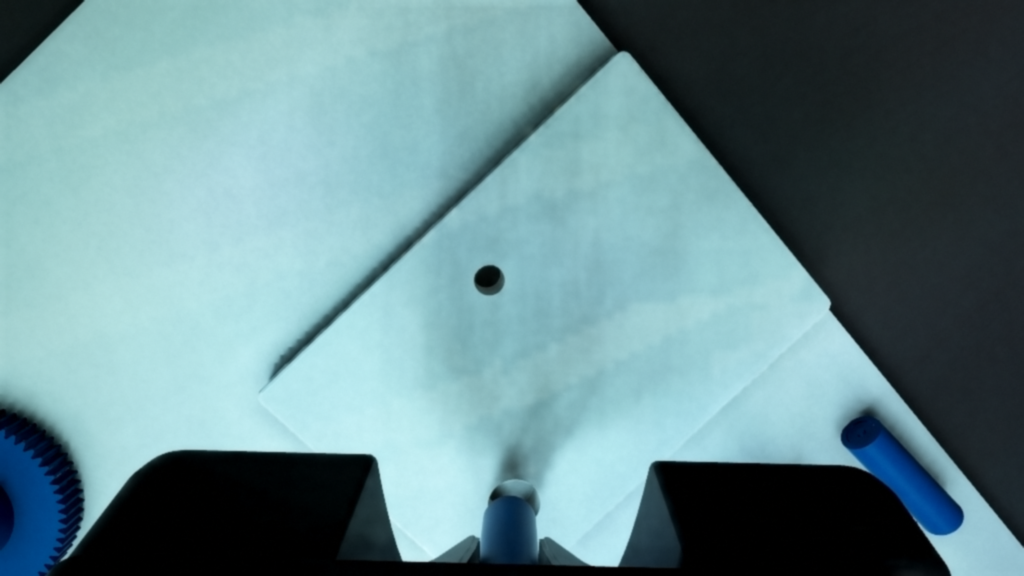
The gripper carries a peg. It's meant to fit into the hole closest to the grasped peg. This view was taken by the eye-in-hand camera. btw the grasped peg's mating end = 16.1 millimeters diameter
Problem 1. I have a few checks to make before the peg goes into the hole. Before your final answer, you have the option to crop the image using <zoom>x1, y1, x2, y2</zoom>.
<zoom>410, 426, 560, 576</zoom>
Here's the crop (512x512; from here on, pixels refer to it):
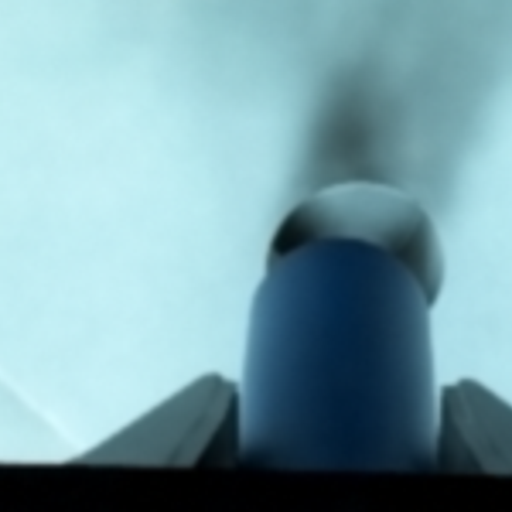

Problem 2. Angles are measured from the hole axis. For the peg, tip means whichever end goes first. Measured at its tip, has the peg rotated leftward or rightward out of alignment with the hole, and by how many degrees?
Rightward, 5°

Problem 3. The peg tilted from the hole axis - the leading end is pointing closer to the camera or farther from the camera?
Farther

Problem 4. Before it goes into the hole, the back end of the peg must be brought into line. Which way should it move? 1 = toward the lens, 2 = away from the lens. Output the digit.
2

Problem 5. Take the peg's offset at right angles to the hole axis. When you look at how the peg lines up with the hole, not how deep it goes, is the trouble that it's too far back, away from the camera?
No

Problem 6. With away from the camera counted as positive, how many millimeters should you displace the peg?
1.3 mm
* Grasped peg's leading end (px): [339, 324]
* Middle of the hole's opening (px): [356, 267]
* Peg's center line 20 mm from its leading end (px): [337, 430]
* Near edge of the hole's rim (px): [339, 185]
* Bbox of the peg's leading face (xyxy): [248, 235, 430, 414]
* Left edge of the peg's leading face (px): [250, 342]
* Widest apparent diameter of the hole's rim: 181 px
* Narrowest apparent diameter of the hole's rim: 164 px
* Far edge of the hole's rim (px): [373, 348]
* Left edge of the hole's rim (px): [267, 288]
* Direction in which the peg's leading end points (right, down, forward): [0.00, -0.04, 1.00]
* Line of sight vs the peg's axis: 23°
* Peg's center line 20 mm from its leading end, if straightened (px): [365, 459]
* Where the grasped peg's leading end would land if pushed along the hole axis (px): [326, 261]
